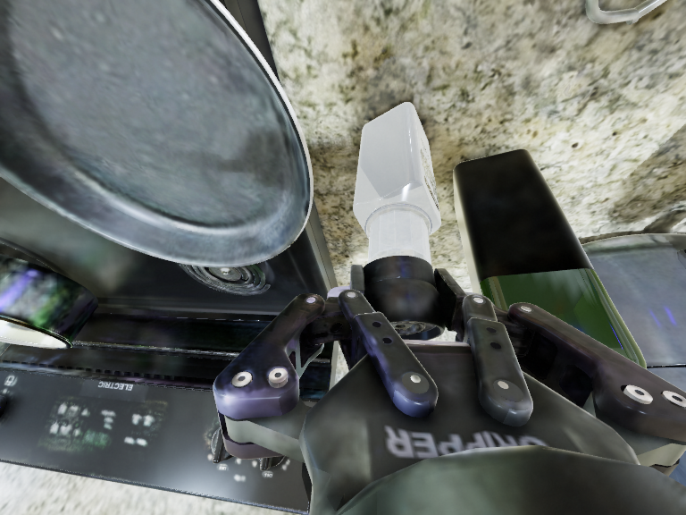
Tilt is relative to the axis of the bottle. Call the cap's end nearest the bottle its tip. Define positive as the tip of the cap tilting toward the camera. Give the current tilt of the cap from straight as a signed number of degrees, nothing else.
6
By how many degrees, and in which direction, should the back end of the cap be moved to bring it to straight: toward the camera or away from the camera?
6°, toward the camera
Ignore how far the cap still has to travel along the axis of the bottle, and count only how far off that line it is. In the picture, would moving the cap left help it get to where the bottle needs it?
No
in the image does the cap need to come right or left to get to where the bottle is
right
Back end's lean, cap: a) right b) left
a
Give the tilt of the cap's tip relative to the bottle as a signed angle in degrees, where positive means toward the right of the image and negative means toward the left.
-4°
